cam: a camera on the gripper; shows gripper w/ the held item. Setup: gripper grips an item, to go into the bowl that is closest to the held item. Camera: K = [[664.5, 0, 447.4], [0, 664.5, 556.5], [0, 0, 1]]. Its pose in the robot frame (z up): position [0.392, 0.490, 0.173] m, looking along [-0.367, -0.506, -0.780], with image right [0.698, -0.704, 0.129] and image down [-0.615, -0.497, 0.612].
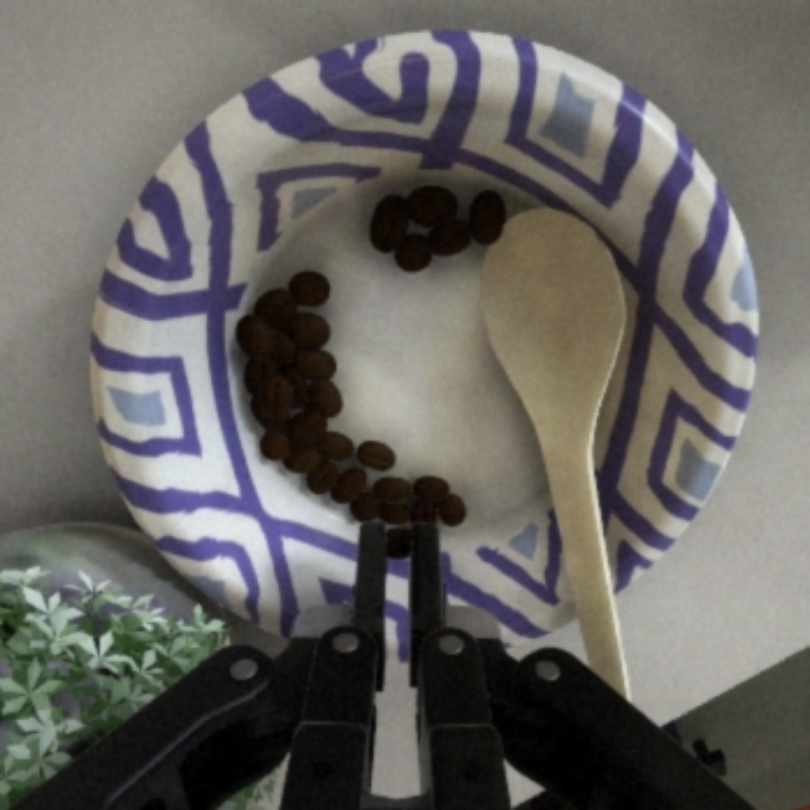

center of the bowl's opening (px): [443, 443]
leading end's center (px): [399, 538]
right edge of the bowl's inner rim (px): [720, 394]
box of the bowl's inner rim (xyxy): [137, 101, 721, 643]
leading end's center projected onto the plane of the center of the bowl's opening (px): [399, 537]
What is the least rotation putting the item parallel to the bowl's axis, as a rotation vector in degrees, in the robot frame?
[1, 0, 0]
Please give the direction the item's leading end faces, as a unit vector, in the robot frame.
[-0.01, -0.01, -1.00]
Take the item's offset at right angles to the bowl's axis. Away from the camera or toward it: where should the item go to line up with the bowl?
Toward it
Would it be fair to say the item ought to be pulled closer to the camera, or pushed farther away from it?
pulled
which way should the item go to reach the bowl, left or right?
right
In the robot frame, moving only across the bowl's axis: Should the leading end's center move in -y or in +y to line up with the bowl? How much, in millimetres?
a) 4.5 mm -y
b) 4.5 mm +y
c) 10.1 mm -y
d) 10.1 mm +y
d
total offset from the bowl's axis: 28.3 mm
